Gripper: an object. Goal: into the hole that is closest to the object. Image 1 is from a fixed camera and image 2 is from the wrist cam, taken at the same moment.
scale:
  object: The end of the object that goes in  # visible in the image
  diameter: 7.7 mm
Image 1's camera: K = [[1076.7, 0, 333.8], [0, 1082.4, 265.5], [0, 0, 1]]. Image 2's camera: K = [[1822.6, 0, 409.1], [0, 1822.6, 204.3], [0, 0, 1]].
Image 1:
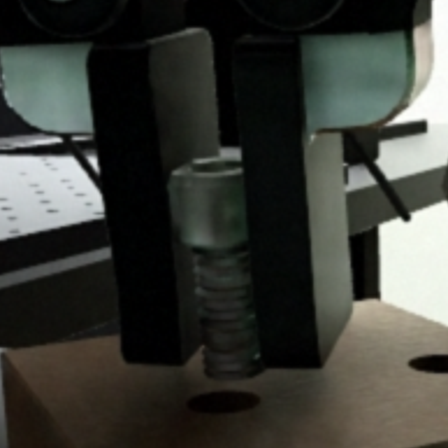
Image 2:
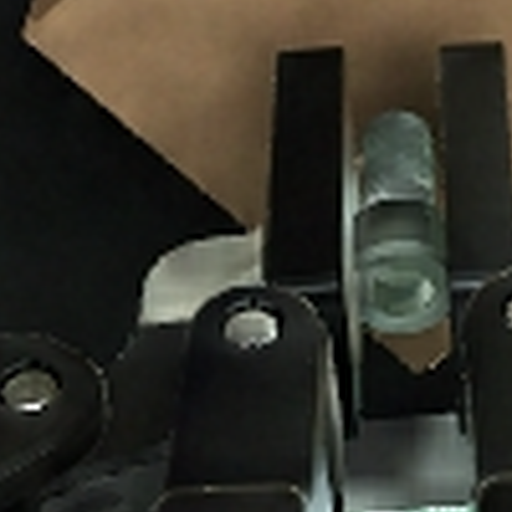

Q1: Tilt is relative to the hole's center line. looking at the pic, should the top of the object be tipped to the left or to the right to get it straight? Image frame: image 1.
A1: right
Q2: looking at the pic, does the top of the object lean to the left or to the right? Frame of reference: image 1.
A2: left
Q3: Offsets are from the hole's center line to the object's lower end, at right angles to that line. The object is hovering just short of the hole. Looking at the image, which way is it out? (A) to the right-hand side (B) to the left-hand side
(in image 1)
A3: A
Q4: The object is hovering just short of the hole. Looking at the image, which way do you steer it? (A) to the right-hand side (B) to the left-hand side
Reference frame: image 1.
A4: B
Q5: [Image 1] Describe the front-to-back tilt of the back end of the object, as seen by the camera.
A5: Leaning toward the camera
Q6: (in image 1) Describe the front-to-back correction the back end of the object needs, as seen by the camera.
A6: Leaning away from the camera
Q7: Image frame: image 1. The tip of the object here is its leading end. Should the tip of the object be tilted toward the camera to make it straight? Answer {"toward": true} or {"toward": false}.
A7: {"toward": true}
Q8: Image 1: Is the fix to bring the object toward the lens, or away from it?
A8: Toward the lens, 5 mm.
